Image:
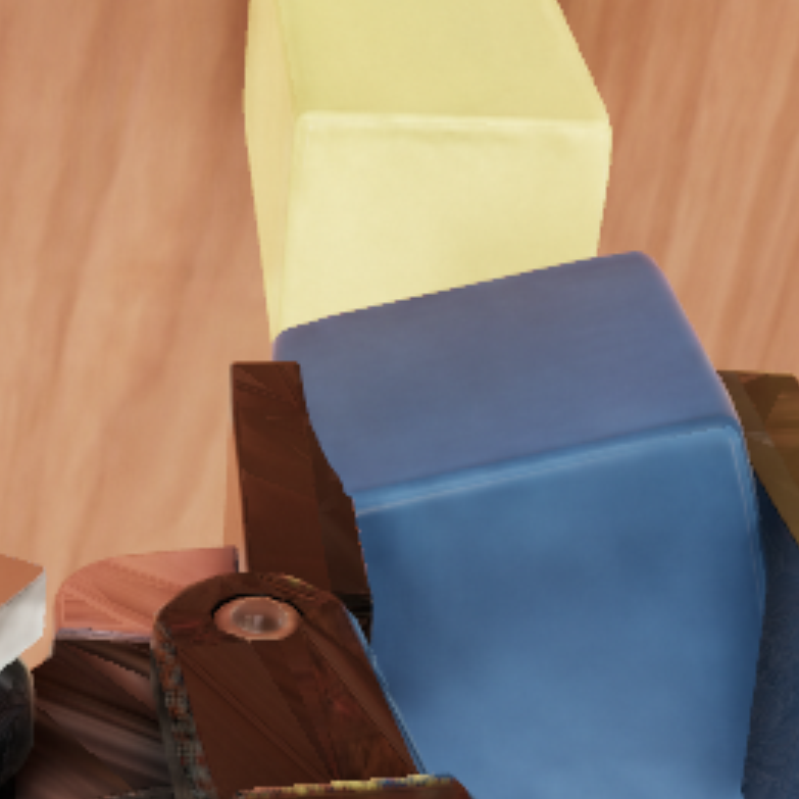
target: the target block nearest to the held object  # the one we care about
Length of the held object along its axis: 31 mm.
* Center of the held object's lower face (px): (489, 453)
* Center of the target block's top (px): (441, 262)
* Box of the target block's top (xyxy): [273, 115, 621, 399]
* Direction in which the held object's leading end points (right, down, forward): [0.01, -0.38, 0.93]
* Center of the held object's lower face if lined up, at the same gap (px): (497, 476)
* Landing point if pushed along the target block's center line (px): (434, 241)
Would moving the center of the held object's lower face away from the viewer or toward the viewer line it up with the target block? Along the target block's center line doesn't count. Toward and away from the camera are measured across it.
Away
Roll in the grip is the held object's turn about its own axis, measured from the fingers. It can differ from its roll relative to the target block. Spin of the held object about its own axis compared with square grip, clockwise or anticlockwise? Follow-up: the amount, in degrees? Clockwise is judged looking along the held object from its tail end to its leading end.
15 degrees anticlockwise
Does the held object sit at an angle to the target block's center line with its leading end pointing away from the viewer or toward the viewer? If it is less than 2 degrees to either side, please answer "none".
Away
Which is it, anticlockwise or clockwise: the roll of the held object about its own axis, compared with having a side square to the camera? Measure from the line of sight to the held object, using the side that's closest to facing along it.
Clockwise
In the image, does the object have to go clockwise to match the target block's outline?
Yes.
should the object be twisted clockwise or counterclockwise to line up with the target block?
clockwise
